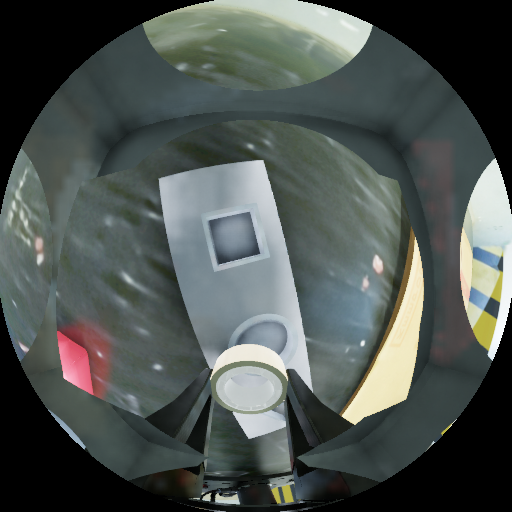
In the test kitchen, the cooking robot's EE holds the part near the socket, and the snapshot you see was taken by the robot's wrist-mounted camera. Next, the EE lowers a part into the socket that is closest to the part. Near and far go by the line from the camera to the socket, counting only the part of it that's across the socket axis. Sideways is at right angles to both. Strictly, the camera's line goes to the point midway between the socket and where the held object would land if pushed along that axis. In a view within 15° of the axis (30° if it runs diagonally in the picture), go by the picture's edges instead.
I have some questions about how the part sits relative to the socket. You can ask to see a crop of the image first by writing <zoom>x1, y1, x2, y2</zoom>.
<zoom>160, 260, 340, 440</zoom>
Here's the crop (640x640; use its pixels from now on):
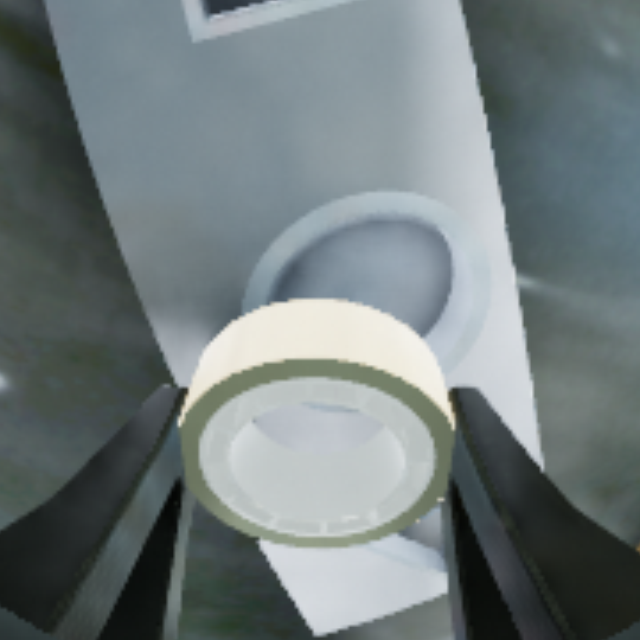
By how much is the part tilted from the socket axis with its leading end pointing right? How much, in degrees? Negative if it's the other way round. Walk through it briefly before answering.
Leading end at x=318, y=401
10 mm back along its center line: x=317, y=437
If it were straight, that would be at x=332, y=436
The difference has a component of 13.7 px left
At about 6.36 px/mm, that's 13.7 / 6.36 = 2.2 mm
Its rear end leans asin(2.2 / 10) = 13° that way, so its leading end points right
=> +13
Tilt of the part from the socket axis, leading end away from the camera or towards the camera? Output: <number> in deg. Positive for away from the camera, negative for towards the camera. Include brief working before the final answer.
Leading end at x=318, y=401
10 mm back along its center line: x=317, y=437
If it were straight, that would be at x=332, y=436
The difference has a component of 3.9 px towards the camera
At about 4.57 px/mm, that's 3.9 / 4.57 = 0.9 mm
Its rear end leans asin(0.9 / 10) = 5° that way, so its leading end points away from the camera
=> +5
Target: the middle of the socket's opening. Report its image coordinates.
x=373, y=312
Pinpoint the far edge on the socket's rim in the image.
x=407, y=385
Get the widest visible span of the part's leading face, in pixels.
248
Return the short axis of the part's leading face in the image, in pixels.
186
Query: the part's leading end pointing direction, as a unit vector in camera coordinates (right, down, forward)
[-0.01, 0.01, 1.00]
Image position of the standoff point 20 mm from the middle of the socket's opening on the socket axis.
x=407, y=364
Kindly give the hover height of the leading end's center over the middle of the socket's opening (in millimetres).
18.8
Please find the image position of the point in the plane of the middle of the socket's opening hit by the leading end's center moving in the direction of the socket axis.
x=298, y=346
